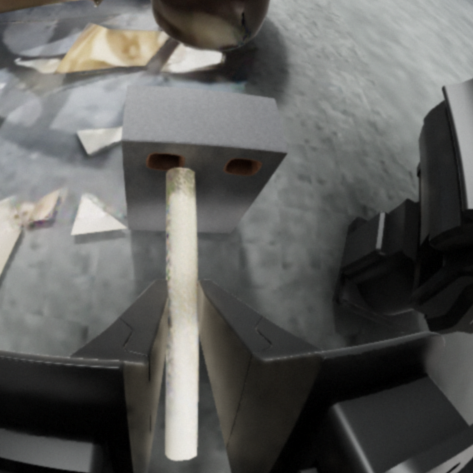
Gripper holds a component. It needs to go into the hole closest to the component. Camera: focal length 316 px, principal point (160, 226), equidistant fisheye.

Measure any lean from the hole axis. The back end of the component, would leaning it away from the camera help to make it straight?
No

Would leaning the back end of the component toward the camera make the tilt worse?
No

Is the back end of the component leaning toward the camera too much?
No

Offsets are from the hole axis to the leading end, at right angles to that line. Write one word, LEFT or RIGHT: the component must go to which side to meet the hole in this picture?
LEFT

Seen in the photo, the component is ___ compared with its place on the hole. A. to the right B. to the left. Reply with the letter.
A

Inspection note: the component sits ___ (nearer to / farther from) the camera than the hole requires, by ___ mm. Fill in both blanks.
Farther from, 2 mm

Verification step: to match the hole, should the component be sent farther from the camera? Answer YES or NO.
NO
